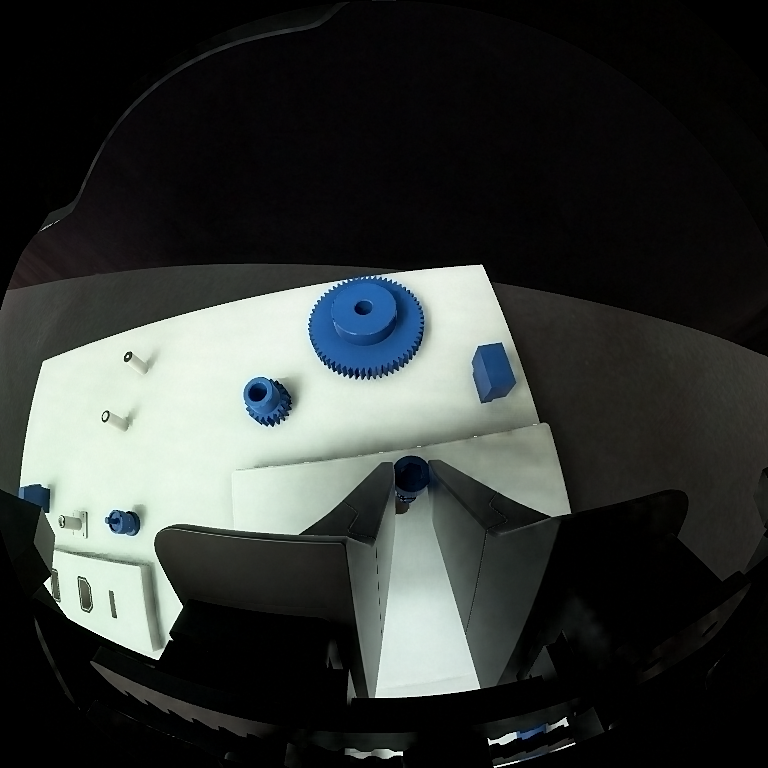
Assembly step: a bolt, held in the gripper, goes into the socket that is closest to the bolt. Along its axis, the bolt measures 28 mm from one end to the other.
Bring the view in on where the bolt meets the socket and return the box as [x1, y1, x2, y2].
[340, 450, 440, 550]
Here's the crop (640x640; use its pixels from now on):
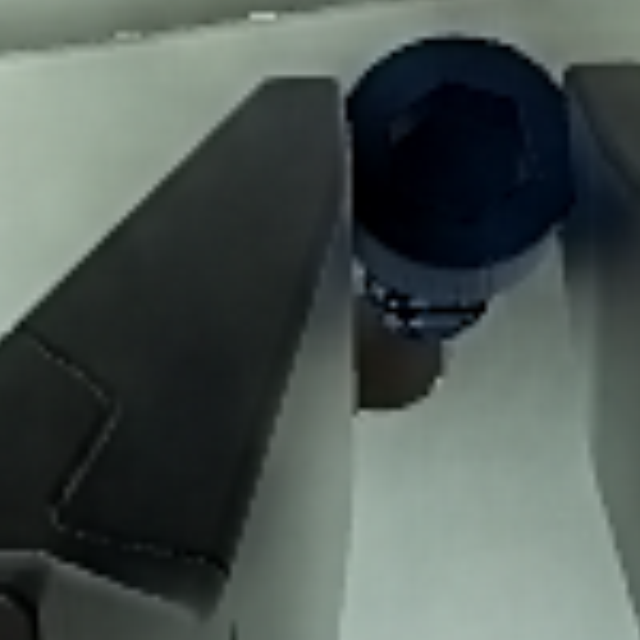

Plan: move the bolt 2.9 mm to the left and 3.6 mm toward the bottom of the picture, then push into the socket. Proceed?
Not yet. Tilt the bolt's upper end 8.1 degrees toward the bottom of the picture, pivoting on its bottom. Then make that move, and push it straight in.

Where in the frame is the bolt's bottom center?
(429, 278)

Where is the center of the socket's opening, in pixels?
(382, 341)

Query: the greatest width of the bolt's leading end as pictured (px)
130 px

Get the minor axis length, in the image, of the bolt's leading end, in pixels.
124 px

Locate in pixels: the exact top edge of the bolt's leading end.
(428, 216)

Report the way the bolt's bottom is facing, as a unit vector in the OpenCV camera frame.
[0.01, 0.53, 0.85]

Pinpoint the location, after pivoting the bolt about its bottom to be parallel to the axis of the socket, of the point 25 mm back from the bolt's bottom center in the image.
(444, 235)

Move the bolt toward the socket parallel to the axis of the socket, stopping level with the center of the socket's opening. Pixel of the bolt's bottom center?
(427, 286)
